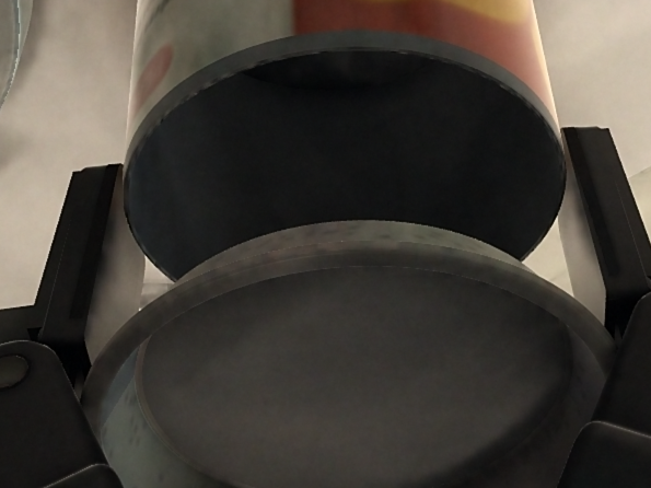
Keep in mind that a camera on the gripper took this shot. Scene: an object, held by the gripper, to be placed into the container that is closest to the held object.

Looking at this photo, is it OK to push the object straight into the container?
No. Swing the object's rear end 7° further from the camera, pivoting on its leading end. Move the object 1 mm nearer to the camera. Then guide it straight in.
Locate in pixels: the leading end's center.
[355, 375]
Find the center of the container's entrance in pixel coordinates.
[347, 204]
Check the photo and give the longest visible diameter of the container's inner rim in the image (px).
431
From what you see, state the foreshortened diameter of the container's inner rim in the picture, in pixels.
271
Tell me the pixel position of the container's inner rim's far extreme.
[354, 323]
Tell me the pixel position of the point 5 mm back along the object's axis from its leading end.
[357, 409]
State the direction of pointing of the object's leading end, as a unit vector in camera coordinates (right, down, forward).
[-0.05, -0.62, 0.78]
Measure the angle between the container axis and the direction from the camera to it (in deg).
52
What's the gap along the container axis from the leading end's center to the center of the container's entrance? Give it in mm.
26 mm
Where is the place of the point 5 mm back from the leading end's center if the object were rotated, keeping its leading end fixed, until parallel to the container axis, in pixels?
[358, 411]
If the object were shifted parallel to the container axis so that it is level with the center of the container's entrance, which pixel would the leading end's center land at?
[345, 210]
